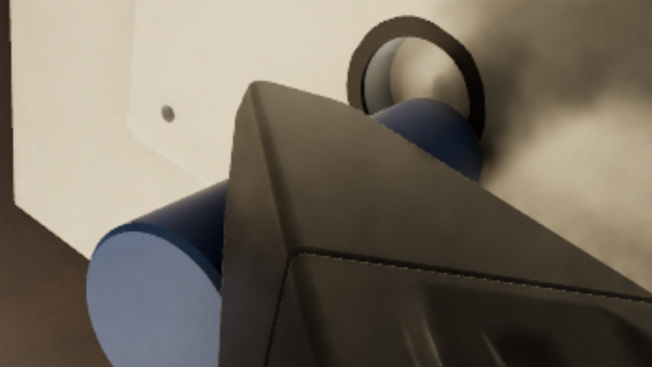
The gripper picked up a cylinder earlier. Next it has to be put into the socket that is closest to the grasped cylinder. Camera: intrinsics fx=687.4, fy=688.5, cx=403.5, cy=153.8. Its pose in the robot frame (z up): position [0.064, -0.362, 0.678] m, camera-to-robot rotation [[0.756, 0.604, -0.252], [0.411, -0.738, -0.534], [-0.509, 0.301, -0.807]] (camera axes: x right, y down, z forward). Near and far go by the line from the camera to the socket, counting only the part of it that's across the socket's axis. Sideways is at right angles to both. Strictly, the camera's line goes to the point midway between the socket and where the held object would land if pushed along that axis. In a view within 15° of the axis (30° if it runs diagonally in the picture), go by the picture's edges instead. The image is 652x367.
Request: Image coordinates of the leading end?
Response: (427, 155)
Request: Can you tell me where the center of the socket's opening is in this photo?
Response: (412, 99)
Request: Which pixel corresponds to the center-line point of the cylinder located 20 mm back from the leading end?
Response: (353, 202)
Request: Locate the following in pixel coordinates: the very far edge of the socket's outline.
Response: (369, 125)
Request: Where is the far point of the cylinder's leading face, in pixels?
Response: (384, 177)
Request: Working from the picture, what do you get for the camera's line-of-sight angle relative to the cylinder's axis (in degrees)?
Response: 29.1
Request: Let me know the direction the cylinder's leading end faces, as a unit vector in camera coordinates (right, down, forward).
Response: [0.44, -0.26, 0.86]
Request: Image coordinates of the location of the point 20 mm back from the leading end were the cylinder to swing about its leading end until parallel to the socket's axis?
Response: (342, 208)
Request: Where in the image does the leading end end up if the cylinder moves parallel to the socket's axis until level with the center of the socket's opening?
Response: (433, 151)
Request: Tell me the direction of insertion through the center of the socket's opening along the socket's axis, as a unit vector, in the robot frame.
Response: [0.00, 0.00, -1.00]
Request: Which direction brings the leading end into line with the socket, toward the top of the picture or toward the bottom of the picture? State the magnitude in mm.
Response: 8 mm up
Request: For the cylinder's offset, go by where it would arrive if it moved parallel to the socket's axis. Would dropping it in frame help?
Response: No
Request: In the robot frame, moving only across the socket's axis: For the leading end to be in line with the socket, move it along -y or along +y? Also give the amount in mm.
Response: 5 mm +y
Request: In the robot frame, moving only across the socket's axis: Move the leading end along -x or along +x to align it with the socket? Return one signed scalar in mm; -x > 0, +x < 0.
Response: 6
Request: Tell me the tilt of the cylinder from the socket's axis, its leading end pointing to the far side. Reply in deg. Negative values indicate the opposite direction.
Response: 5.5
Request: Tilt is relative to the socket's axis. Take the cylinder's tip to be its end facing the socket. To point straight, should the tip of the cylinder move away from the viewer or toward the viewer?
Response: toward
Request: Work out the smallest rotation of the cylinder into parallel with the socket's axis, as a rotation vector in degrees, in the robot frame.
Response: [5, -2, 0]
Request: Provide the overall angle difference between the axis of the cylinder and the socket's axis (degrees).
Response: 5.5
